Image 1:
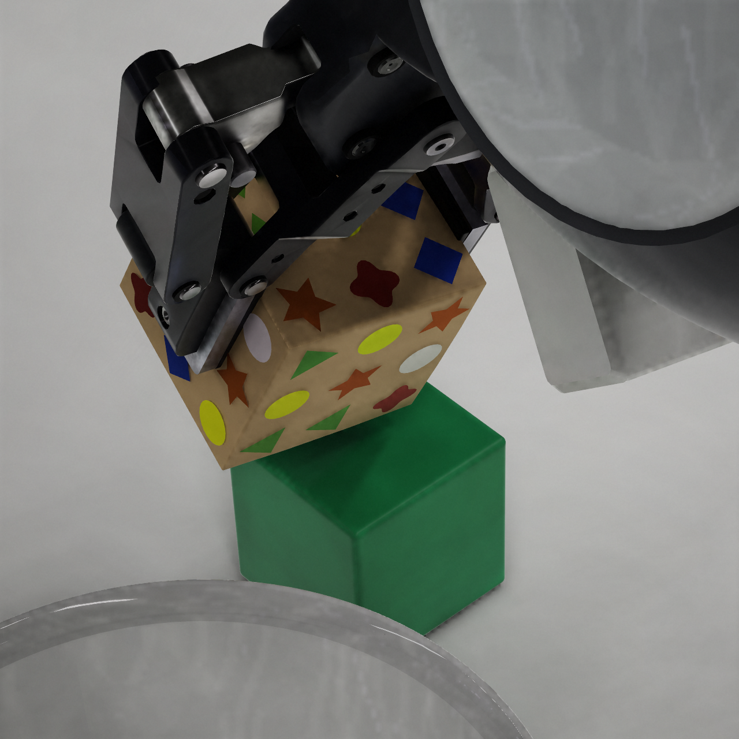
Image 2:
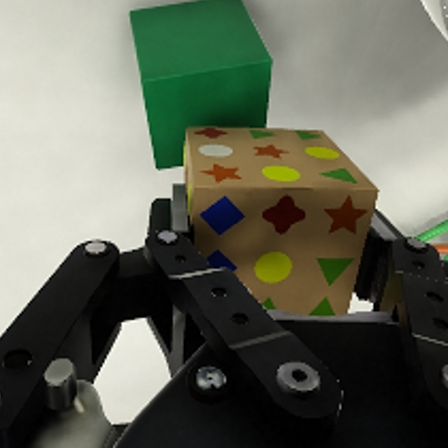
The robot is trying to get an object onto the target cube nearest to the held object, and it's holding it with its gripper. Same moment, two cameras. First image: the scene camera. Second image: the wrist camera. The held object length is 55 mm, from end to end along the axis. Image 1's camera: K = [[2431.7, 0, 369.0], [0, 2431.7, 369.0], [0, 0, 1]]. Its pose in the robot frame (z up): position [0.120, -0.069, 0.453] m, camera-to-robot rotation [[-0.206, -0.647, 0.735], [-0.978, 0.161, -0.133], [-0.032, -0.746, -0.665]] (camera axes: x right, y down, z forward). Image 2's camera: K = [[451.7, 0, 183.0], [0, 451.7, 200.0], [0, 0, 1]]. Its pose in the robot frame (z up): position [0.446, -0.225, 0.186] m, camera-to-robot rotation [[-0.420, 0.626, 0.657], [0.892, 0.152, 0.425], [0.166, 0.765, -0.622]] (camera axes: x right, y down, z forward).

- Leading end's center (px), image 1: (264, 350)
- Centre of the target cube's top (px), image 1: (365, 434)
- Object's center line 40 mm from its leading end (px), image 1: (314, 256)
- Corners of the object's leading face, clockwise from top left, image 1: (117, 290), (305, 235), (409, 409), (221, 474)
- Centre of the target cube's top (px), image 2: (209, 121)
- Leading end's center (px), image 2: (248, 188)
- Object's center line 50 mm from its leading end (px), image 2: (271, 257)
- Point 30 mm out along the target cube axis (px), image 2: (226, 175)
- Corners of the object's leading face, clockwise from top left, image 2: (186, 124), (323, 128), (301, 244), (181, 241)
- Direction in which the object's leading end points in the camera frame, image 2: [-0.02, -0.46, 0.89]
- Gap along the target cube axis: 19.7 mm
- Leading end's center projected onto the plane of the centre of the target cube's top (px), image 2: (236, 155)
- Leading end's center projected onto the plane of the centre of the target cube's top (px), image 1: (269, 410)
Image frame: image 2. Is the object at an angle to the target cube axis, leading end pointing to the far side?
Yes
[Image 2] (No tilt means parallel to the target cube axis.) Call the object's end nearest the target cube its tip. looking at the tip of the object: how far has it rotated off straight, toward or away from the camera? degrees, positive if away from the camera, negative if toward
+25°
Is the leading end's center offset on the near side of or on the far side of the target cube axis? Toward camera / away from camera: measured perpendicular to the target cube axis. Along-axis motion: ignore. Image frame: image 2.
Far side
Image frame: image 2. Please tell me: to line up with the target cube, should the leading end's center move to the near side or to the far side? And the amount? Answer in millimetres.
Near side, 24.3 mm
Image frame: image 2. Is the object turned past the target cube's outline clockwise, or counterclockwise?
clockwise
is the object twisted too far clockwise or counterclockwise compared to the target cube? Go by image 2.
clockwise
